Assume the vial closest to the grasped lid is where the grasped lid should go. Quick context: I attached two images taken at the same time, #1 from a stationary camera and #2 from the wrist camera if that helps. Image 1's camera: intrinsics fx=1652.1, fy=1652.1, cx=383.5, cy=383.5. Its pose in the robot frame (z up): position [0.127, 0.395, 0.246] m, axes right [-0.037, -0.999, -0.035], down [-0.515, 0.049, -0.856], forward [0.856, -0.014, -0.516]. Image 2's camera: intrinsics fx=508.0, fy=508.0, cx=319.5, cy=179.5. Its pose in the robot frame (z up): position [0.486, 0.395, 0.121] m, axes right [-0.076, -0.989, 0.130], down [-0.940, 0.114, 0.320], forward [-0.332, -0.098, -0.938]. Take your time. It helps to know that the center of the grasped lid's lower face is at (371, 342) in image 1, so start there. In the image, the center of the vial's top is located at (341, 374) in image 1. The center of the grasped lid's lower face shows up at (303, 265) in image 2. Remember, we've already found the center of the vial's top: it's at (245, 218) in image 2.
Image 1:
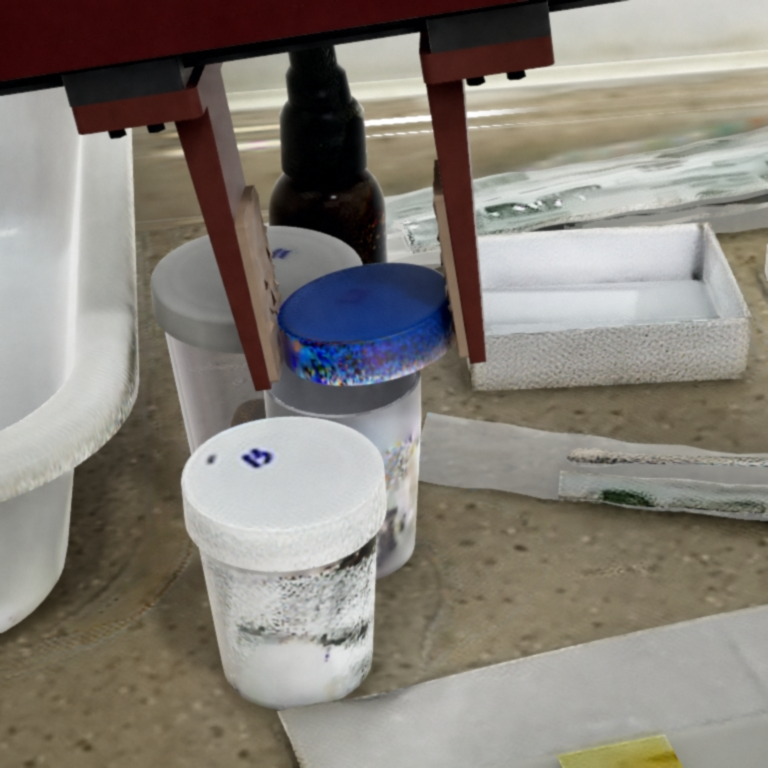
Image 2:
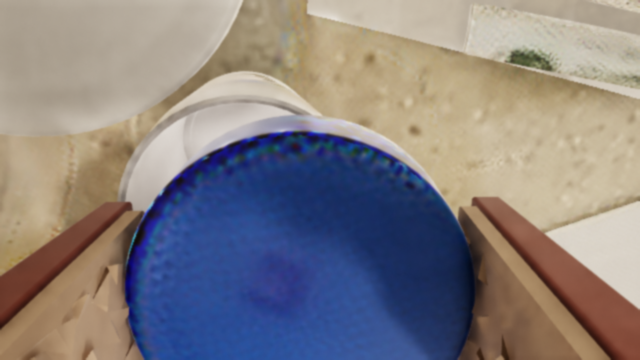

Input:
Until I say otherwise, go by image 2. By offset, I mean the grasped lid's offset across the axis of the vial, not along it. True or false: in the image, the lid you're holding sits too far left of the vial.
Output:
False
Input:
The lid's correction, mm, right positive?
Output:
-7 mm
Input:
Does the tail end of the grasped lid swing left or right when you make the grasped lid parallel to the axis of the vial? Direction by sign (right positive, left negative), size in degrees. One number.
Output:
7
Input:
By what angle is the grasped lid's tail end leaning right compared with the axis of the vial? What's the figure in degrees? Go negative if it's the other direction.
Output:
-7
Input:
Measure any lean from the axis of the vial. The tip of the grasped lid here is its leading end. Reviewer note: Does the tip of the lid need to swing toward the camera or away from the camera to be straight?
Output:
The tip needs to swing 2° toward the camera.
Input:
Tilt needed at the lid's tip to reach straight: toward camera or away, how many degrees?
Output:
Toward, 2°
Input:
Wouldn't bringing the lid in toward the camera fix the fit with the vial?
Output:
Yes
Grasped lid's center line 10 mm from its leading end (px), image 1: (364, 302)
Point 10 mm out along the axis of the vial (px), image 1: (339, 336)
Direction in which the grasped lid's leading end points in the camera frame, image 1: [0.16, 0.86, 0.47]
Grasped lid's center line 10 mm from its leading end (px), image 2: (300, 304)
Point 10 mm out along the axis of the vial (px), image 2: (244, 248)
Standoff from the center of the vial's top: 1.0 cm
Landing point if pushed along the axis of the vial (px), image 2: (296, 233)
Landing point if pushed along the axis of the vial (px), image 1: (373, 380)
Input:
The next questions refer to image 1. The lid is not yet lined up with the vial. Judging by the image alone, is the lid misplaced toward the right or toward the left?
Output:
Toward the right
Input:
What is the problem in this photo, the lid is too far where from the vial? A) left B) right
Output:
B
